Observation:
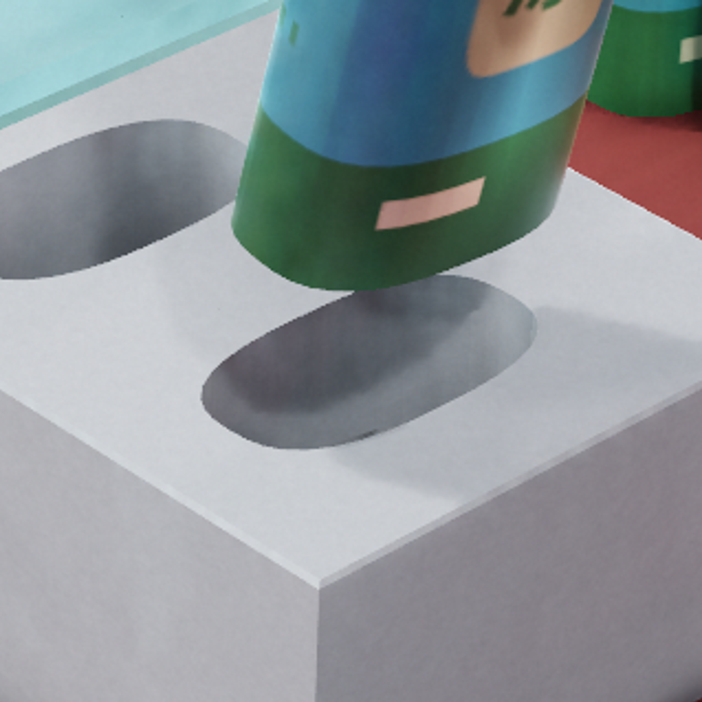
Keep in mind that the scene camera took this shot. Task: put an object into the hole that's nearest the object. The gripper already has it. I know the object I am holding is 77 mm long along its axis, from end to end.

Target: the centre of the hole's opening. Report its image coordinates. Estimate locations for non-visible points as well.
(371, 360)
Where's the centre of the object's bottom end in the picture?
(396, 207)
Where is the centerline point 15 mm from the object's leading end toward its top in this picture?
(428, 86)
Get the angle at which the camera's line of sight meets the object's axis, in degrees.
56
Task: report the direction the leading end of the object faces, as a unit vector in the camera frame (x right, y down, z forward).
[-0.23, 0.77, 0.60]
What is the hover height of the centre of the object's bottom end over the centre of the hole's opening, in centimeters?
2.0
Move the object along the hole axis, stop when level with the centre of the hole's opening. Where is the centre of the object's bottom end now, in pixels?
(390, 370)
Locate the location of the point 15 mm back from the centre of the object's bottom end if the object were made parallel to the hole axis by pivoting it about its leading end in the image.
(402, 78)
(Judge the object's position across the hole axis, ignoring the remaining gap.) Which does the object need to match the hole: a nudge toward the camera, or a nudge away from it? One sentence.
It needs a nudge away from the camera.
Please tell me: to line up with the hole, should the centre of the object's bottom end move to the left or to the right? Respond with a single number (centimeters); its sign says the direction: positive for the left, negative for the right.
+0.2
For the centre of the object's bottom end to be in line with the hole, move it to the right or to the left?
left
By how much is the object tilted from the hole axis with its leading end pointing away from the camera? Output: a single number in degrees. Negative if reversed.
+3
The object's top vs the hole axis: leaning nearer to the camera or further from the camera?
nearer
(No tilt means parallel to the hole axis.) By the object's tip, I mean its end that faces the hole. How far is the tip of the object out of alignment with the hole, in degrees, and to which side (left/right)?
10 degrees, left
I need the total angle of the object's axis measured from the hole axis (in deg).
11
